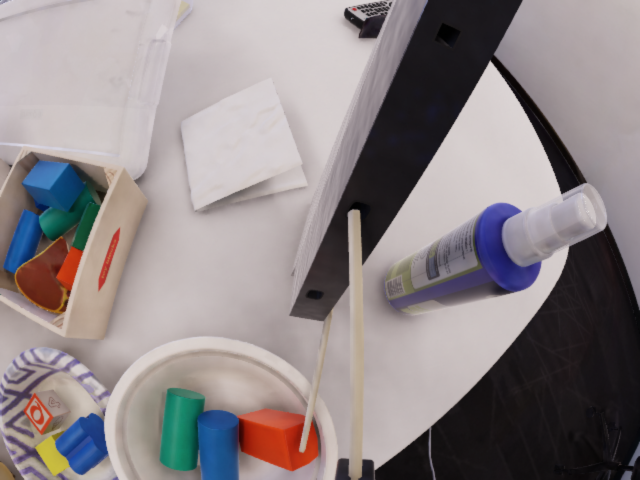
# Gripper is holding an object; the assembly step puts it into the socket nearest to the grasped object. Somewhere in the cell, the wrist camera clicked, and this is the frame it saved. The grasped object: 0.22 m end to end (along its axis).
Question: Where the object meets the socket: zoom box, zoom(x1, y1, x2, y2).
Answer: zoom(290, 160, 410, 280)
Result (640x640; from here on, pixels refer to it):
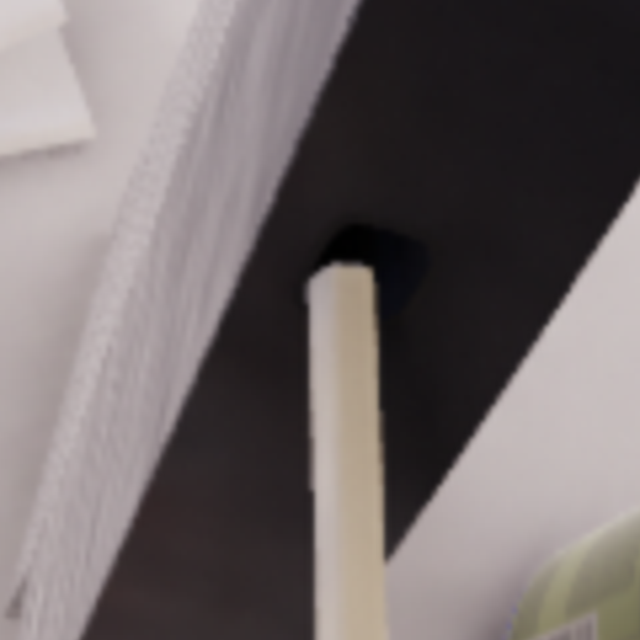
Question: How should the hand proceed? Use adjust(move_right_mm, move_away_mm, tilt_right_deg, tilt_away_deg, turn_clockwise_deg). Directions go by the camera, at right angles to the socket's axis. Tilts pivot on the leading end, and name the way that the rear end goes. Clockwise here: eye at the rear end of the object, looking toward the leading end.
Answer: adjust(2.1, 1.9, -1, -29, 0)
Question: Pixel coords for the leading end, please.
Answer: (340, 273)
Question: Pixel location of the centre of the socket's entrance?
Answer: (368, 273)
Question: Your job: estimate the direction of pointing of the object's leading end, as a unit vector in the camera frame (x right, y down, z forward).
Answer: [-0.01, -0.98, 0.18]
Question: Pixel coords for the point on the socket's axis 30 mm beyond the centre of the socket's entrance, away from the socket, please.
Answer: (376, 625)
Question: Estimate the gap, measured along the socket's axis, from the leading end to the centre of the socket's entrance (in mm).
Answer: 1.8 mm
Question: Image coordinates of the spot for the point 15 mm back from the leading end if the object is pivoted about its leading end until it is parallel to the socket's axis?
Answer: (342, 438)
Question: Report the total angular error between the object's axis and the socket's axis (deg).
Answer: 29°
